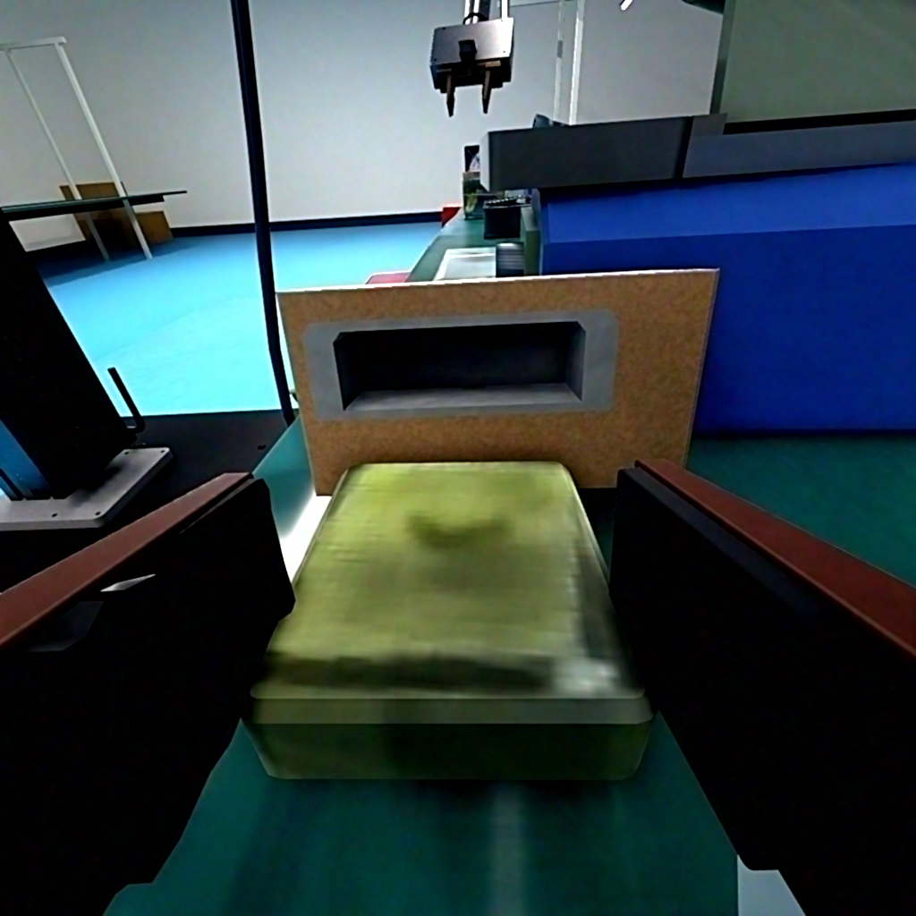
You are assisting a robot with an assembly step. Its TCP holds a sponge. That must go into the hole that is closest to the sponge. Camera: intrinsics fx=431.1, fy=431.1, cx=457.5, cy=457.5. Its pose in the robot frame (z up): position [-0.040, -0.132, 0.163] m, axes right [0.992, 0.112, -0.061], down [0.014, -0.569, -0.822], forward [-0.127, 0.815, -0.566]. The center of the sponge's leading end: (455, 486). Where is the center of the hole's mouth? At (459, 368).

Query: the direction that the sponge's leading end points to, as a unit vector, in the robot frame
[-0.10, 0.99, -0.09]
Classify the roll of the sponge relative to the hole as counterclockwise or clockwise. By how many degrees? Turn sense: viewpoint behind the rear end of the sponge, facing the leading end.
1° clockwise
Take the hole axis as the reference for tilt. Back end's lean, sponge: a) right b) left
a
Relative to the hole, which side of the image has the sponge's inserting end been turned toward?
Left
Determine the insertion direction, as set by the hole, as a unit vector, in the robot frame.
[-0.09, 0.98, -0.20]
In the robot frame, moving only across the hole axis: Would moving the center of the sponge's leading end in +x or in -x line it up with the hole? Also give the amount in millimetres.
1.9 mm +x
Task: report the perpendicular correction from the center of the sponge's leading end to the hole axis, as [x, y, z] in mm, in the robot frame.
[1.9, 6.3, 29.6]
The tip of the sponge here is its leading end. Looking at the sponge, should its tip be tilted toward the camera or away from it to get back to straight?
away
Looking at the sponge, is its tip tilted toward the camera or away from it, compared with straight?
toward
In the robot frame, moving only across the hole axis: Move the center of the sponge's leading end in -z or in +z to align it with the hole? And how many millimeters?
29.6 mm +z
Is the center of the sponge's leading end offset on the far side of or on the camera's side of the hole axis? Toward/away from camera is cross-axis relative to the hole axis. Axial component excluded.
Far side
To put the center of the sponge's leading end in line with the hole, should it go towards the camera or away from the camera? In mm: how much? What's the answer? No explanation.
30.3 mm towards
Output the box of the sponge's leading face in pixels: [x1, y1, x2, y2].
[348, 458, 562, 511]
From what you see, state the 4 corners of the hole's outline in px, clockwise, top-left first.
(331, 332), (586, 320), (581, 402), (343, 410)
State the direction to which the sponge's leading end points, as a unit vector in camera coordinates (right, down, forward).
[0.02, -0.49, 0.87]
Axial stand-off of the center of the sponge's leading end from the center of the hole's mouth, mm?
Hard to tell when looking along the axis: about 0 to 10 mm. A side view would help.
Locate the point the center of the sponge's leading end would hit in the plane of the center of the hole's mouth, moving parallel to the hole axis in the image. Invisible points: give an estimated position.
(456, 481)
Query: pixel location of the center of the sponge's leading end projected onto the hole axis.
(458, 370)
